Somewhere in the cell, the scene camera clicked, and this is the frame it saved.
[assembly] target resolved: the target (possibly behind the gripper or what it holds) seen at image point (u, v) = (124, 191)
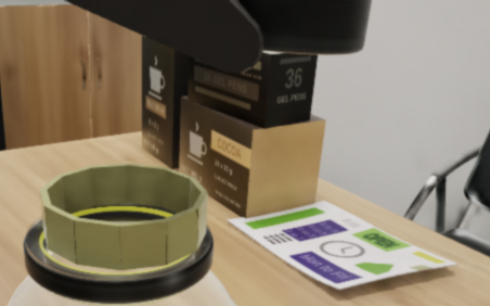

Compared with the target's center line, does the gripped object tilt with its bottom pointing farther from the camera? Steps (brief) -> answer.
If it were straight, the gripped object would be seen about 82° from end-on
It's seen about 84° from end-on
Its top leans 84 - 82 = 2° farther from the camera, so its bottom points closer to the camera
Answer: No

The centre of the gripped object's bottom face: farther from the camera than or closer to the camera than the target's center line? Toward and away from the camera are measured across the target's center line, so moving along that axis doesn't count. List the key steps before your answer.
Bottom at (245, 34), target at (124, 191)
Gap along the axis ≈ 33.9 mm
Pushed straight on, it lands at (233, 212)
Its miss has a component of 17.6 px closer to the camera
Scale that way ≈ 1.87 px/mm
Offset = 17.6 / 1.87 = 9.4 mm
Answer: Closer

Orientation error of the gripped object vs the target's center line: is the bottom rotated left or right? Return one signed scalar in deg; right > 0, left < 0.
-4
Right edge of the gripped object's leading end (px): (359, 47)
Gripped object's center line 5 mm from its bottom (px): (249, 4)
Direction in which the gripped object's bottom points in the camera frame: [-0.11, 0.90, 0.43]
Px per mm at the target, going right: 4.7
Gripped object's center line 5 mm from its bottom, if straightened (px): (247, 4)
